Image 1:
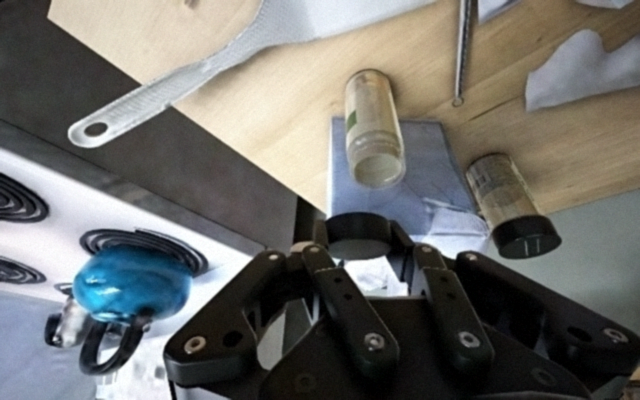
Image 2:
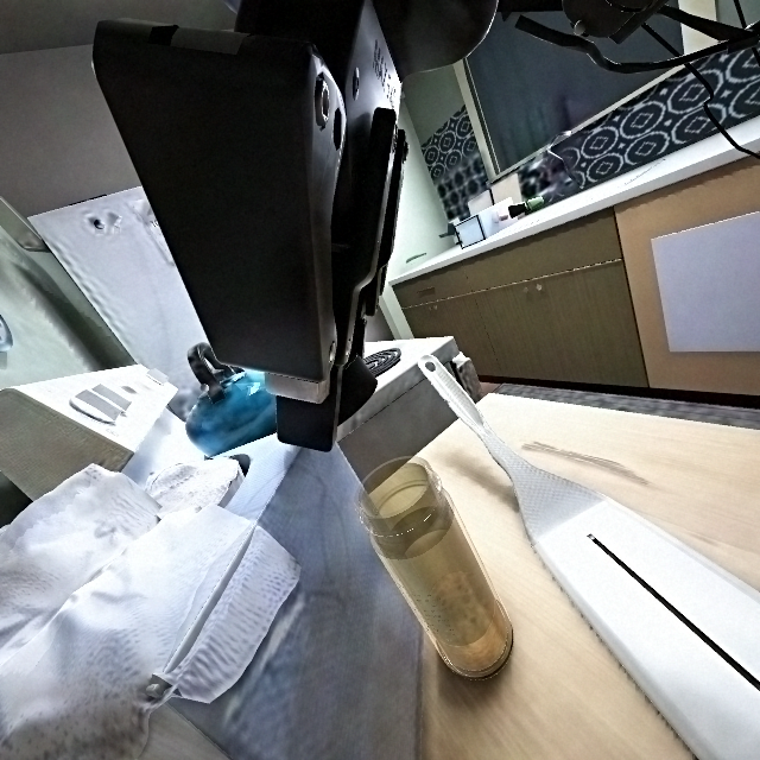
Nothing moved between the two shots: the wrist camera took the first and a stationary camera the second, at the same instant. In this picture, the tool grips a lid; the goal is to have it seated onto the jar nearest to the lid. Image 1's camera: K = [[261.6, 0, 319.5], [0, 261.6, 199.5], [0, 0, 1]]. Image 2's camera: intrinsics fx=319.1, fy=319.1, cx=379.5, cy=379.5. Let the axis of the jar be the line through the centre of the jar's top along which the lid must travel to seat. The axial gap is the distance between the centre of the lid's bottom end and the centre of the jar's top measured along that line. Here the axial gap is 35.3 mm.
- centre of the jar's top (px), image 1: (377, 173)
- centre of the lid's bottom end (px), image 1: (355, 226)
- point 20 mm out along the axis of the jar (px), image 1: (380, 196)
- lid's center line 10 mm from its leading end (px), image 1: (356, 241)
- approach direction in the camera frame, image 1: [0.03, -0.79, 0.61]
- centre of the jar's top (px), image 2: (392, 484)
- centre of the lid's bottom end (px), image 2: (339, 407)
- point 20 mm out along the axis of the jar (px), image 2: (371, 447)
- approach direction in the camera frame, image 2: [0.43, 0.85, 0.31]
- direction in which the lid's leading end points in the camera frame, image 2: [0.55, 0.78, 0.28]
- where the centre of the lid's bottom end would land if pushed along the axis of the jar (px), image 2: (373, 468)
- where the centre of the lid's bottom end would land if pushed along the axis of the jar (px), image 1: (353, 183)
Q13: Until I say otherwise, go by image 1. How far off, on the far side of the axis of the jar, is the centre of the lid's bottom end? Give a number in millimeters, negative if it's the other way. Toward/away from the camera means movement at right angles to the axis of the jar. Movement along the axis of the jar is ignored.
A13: 8.1
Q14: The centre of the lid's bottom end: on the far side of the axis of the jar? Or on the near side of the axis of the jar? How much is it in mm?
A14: 8.1 mm to the far side
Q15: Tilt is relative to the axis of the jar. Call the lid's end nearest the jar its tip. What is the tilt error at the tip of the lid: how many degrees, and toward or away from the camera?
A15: 8° toward the camera
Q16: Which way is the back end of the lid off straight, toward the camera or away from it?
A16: Away from the camera, by 8°.
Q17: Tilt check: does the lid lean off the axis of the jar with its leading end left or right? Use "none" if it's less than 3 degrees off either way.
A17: none
